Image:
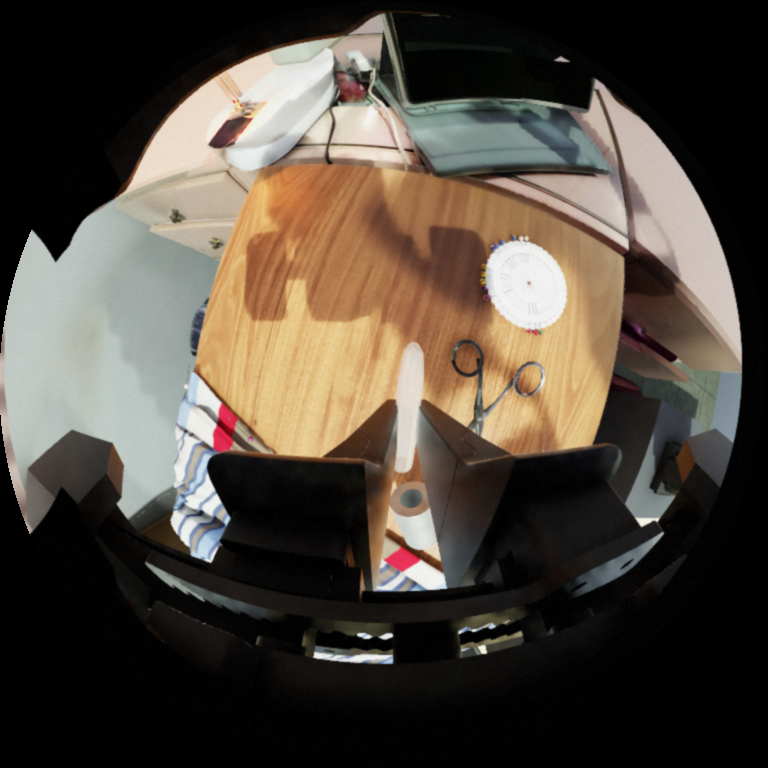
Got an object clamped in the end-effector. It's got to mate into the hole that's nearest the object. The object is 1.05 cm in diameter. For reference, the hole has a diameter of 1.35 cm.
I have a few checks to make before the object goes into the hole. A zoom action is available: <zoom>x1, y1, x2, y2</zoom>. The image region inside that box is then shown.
<zoom>340, 370, 500, 530</zoom>
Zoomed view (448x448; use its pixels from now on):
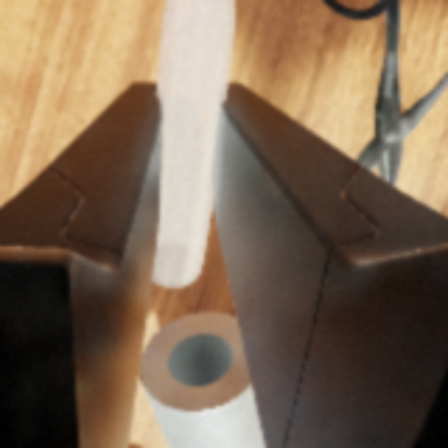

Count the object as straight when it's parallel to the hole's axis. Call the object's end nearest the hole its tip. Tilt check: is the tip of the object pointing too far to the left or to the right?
left

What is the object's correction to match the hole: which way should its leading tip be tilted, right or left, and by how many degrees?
Right, 13 degrees

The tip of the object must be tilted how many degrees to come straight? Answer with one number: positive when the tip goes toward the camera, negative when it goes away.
+12°
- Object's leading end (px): (172, 263)
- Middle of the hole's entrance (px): (200, 359)
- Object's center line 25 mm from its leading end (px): (183, 173)
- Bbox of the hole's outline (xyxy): [167, 333, 232, 386]
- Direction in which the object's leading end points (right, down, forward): [-0.01, 0.77, 0.64]
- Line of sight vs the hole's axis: 36°
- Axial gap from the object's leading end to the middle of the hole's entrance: 30.9 mm
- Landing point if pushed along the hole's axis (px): (201, 359)
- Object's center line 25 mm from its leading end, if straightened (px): (140, 157)
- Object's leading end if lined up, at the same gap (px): (170, 263)
